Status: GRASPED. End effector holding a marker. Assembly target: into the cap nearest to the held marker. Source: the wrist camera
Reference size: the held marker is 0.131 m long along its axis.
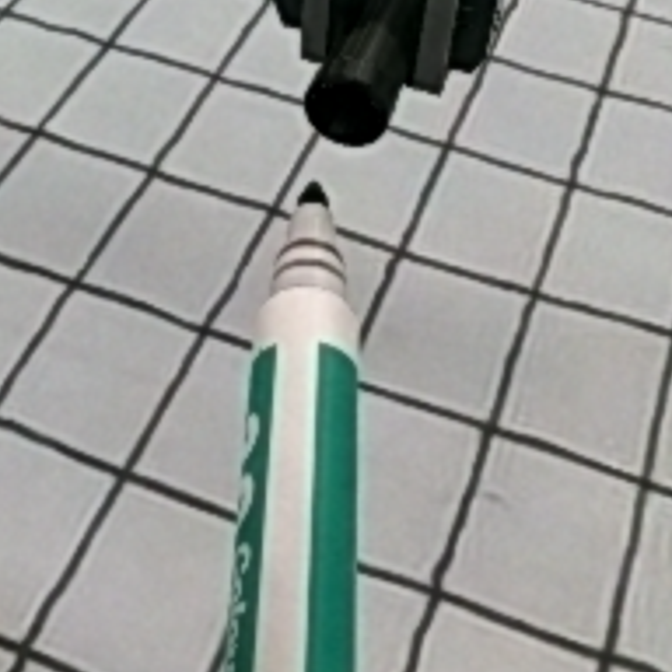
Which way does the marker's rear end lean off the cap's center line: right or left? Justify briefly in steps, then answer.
Leading end at [314, 183]
50 mm back along its center line: [301, 426]
If it were straight, that would be at [208, 402]
The difference has a component of 94.3 px right
At about 6.96 px/mm, that's 94.3 / 6.96 = 13.5 mm
Its rear end leans asin(13.5 / 50) = 16° that way, so its leading end points left
Answer: right
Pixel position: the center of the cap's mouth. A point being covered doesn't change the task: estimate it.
[344, 113]
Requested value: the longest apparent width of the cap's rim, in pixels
71
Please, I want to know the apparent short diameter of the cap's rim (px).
53
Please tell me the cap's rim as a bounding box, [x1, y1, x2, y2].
[310, 84, 379, 141]
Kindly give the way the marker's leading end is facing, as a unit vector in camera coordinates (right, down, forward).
[0.05, -0.61, 0.79]
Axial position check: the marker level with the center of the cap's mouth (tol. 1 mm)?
no
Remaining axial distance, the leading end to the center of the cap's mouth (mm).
17.3 mm
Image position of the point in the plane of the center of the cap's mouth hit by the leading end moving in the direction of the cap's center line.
[343, 122]
